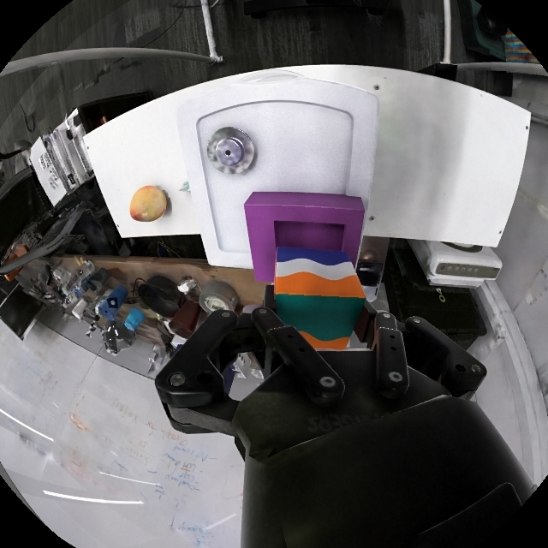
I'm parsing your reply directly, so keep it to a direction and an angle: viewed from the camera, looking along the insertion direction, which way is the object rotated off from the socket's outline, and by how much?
clockwise 6°
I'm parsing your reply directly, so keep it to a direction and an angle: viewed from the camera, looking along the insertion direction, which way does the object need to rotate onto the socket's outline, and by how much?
counterclockwise 6°
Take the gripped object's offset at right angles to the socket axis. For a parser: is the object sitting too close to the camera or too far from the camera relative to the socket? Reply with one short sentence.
It is too far from the camera.
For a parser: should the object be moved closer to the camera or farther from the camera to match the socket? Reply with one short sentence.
It should be moved closer to the camera.
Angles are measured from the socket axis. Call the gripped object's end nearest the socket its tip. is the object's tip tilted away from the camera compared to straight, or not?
yes
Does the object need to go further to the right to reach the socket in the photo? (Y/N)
N
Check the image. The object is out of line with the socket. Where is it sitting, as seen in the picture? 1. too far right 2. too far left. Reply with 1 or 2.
1
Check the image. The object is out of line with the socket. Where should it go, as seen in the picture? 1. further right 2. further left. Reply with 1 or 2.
2
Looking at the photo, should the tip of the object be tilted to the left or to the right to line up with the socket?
To the right.
